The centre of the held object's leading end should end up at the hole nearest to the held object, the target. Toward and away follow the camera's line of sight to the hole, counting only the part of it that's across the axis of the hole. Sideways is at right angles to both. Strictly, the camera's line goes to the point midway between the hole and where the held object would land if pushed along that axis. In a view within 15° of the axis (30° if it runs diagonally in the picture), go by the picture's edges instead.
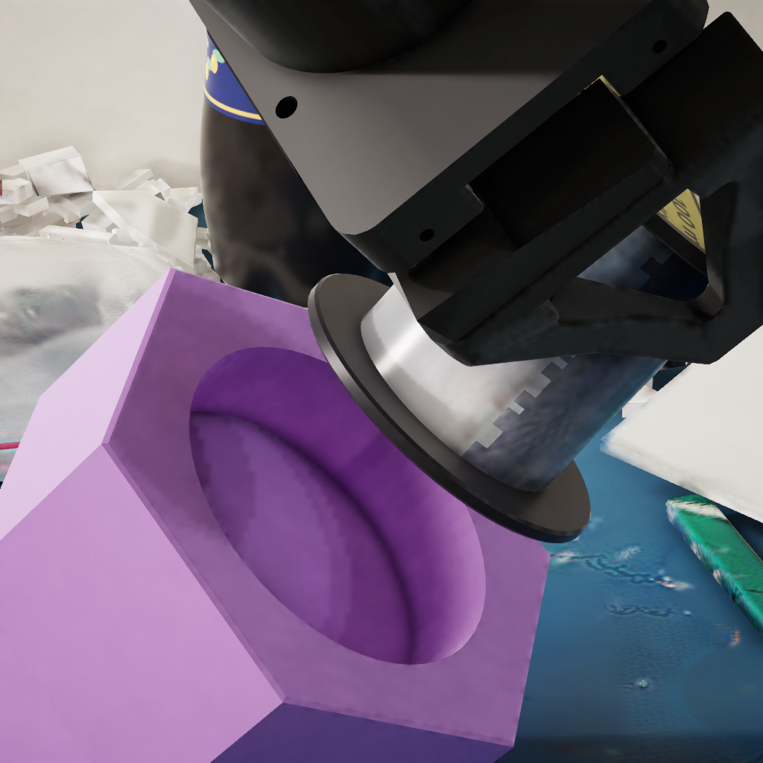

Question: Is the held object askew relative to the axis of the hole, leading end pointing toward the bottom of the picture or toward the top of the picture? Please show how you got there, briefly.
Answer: Leading end at (445, 411)
10 mm back along its center line: (480, 375)
If it were straight, that would be at (479, 382)
The difference has a component of 5.0 px toward the top of the picture
At about 5.35 px/mm, that's 5.0 / 5.35 = 0.9 mm
Its rear end leans asin(0.9 / 10) = 5° that way, so its leading end points toward the bottom of the picture
Final answer: down

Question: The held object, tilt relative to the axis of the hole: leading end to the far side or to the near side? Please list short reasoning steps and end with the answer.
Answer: Leading end at (445, 411)
10 mm back along its center line: (480, 375)
If it were straight, that would be at (479, 382)
The difference has a component of 6.7 px to the far side
At about 2.8 px/mm, that's 6.7 / 2.8 = 2.4 mm
Its rear end leans asin(2.4 / 10) = 14° that way, so its leading end points to the near side
Final answer: near side

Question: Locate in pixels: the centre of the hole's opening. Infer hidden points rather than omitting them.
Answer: (341, 501)

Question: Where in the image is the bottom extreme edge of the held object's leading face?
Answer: (577, 537)

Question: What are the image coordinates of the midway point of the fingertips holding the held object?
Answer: (647, 215)

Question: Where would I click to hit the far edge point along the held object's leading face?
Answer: (489, 378)

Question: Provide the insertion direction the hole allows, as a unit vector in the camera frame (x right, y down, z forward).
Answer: [-0.62, 0.56, 0.54]

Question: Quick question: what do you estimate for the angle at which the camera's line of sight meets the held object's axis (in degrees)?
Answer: 71

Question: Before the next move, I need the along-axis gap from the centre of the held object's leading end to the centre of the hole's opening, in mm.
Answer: 32.3

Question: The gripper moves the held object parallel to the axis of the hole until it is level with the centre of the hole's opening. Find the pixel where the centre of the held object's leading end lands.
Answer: (339, 504)

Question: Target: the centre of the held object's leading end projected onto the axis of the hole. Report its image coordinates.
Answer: (447, 409)
